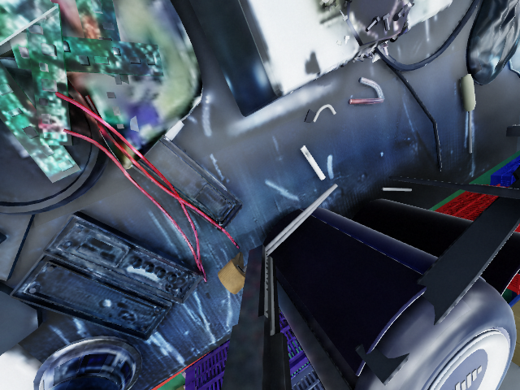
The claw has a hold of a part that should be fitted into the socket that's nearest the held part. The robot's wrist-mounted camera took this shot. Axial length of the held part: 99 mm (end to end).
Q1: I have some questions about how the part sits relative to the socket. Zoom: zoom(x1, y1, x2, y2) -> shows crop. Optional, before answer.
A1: zoom(200, 190, 300, 290)
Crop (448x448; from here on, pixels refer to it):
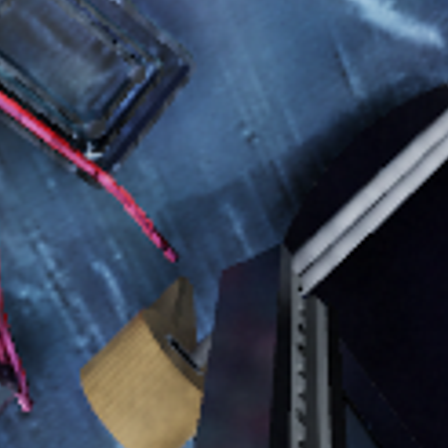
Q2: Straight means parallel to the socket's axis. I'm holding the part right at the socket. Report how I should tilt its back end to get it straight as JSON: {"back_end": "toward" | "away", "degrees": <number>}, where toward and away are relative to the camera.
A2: {"back_end": "away", "degrees": 4.4}
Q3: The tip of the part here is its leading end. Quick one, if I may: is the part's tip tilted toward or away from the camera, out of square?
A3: Away
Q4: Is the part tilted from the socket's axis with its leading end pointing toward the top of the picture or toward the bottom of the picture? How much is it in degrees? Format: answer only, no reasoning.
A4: Up, 1.0 degrees
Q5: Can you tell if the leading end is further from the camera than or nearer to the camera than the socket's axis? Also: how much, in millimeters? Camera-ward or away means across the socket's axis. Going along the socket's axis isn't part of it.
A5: Unclear from this view: probably between 11 mm nearer and 1 mm further. I'd look again from closer, or from another side.
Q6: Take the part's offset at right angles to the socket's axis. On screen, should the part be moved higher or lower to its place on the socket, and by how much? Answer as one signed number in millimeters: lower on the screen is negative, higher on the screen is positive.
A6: +3 mm
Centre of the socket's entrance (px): [184, 354]
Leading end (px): [201, 366]
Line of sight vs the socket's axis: 77.4 degrees
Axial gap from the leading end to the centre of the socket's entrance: 1 mm
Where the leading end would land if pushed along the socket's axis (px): [195, 372]
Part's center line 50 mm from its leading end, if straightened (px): [404, 165]
